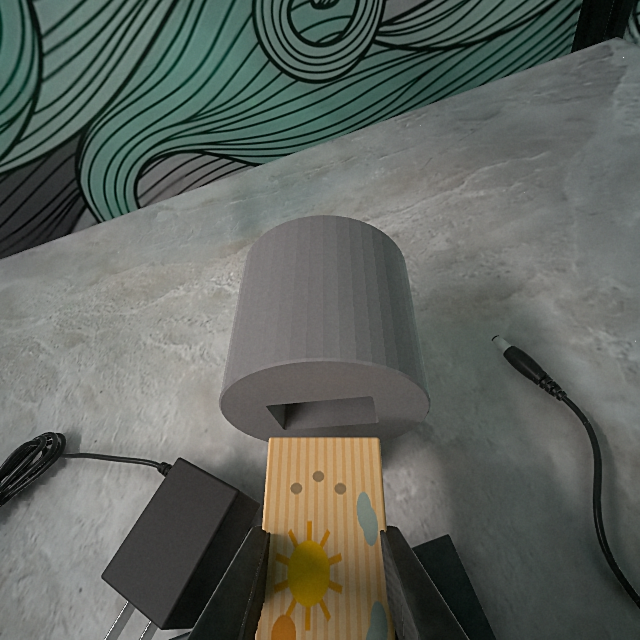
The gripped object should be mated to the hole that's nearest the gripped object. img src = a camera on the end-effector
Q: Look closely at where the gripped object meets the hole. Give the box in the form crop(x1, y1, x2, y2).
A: crop(150, 310, 480, 640)
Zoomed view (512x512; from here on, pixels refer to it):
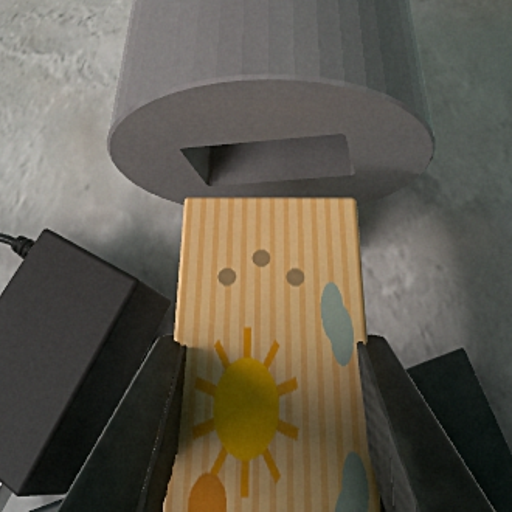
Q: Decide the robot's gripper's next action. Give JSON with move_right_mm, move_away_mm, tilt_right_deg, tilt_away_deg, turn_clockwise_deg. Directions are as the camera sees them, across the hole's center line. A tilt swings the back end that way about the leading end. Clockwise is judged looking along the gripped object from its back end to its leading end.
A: {"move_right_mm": 0.0, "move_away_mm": 0.1, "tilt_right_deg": 0, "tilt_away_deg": -5, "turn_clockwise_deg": -12}
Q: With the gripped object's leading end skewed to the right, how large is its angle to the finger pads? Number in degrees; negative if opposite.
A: 0
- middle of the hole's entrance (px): (270, 162)
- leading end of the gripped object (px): (270, 210)
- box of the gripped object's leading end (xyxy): [184, 196, 357, 222]
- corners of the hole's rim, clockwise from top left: (178, 148), (344, 133), (355, 174), (207, 186)
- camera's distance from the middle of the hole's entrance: 11.5 cm
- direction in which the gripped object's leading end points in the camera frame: [0.01, -0.84, 0.54]
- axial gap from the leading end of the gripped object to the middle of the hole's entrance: 9.0 mm
